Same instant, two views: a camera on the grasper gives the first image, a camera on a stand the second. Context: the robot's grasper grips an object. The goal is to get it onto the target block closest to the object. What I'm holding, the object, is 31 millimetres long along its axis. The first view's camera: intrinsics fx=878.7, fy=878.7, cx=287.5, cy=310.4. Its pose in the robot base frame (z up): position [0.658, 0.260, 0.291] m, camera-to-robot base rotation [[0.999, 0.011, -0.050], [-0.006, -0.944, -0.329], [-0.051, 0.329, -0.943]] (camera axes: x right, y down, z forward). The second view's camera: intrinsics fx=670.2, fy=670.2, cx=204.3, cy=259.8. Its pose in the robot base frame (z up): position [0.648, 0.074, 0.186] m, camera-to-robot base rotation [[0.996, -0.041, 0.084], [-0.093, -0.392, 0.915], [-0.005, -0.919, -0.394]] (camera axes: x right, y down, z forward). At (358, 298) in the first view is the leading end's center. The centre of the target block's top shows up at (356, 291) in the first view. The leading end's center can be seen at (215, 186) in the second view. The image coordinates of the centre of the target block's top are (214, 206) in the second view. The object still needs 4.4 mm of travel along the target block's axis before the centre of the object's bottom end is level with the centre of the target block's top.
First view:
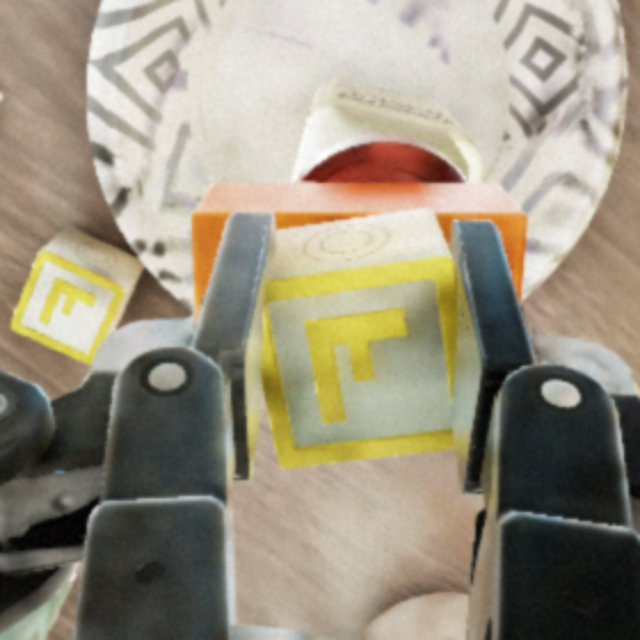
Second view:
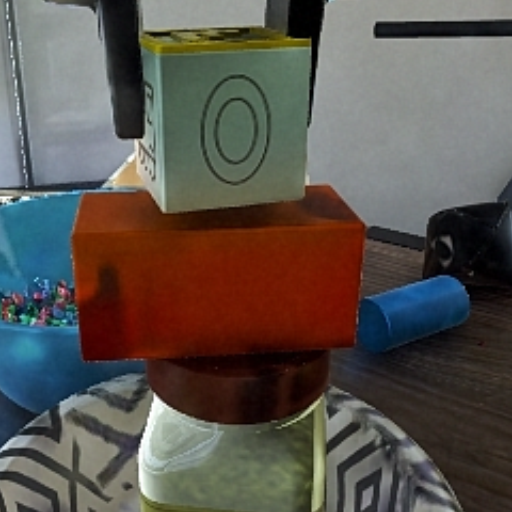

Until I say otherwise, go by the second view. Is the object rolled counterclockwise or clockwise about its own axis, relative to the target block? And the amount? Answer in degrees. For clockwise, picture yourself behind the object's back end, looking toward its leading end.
9° counterclockwise

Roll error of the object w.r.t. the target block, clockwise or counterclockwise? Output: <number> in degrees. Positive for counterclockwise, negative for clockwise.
+9

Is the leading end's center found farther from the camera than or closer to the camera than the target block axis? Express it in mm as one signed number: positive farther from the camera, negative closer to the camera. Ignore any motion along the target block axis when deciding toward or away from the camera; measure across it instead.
0

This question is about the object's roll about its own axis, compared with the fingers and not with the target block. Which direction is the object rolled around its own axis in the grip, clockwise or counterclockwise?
counterclockwise

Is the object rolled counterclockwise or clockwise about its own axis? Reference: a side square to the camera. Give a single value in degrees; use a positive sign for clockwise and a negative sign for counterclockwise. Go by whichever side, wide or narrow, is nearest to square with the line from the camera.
-15
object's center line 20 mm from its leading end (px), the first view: (360, 340)
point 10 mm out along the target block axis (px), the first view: (357, 309)
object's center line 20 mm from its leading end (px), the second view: (214, 91)
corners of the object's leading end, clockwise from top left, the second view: (136, 174), (258, 163), (305, 200), (161, 215)
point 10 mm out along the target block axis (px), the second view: (214, 161)
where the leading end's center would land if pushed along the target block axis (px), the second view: (215, 206)
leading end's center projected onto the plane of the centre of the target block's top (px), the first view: (358, 290)

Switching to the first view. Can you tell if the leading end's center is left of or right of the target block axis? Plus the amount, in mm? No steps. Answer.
0 mm

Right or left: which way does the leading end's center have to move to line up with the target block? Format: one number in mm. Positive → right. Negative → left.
0
